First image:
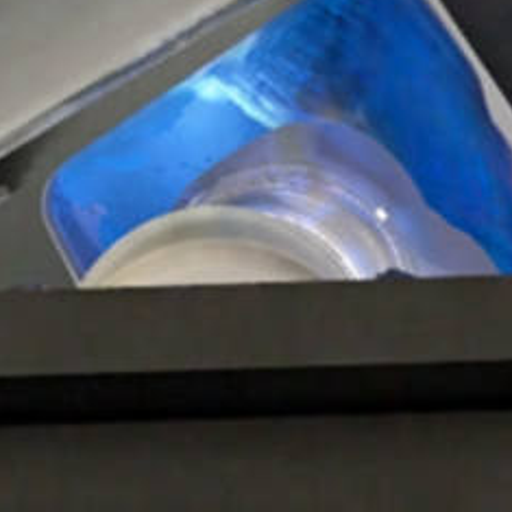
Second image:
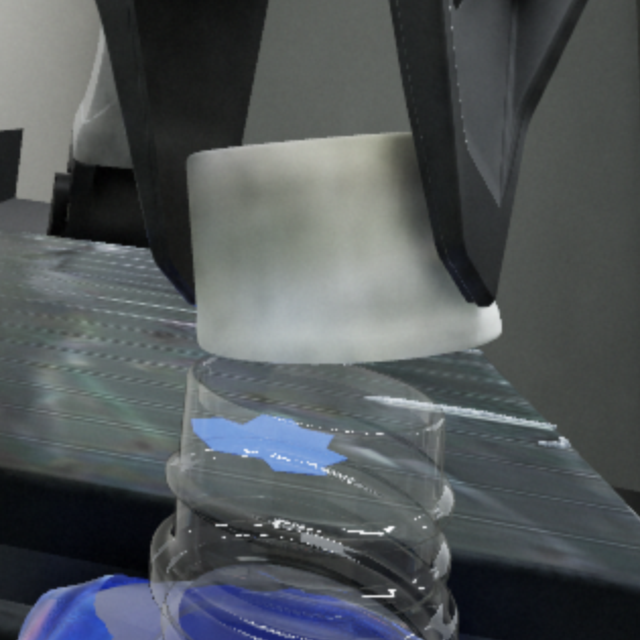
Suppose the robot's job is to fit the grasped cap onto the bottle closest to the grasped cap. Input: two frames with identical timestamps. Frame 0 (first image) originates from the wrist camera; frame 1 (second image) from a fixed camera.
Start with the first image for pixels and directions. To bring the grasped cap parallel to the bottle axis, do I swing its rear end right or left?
left

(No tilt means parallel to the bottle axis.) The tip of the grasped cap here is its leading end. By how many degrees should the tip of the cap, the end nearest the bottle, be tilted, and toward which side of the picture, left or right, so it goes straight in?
11.8° to the right

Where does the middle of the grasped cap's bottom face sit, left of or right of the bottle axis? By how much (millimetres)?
left, 3.0 mm

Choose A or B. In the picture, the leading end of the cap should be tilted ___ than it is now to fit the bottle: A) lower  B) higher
B

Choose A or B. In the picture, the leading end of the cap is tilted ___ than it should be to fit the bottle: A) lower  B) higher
A

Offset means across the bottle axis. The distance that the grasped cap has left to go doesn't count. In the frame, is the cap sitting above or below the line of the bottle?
Below

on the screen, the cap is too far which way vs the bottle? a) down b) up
a

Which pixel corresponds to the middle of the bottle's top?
(250, 346)

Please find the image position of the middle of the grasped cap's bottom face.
(217, 386)

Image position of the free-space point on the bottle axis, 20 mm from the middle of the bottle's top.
(220, 392)

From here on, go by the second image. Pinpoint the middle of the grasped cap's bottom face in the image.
(345, 335)

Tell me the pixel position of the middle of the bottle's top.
(312, 385)

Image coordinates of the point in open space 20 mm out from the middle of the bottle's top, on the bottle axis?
(319, 229)

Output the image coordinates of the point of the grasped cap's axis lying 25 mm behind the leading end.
(316, 146)

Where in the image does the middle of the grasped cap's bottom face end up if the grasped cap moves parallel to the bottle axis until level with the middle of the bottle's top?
(343, 388)

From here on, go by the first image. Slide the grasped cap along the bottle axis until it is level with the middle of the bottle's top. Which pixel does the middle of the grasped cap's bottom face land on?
(227, 371)

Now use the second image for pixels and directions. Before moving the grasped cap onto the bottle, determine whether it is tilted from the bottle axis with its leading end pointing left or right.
right
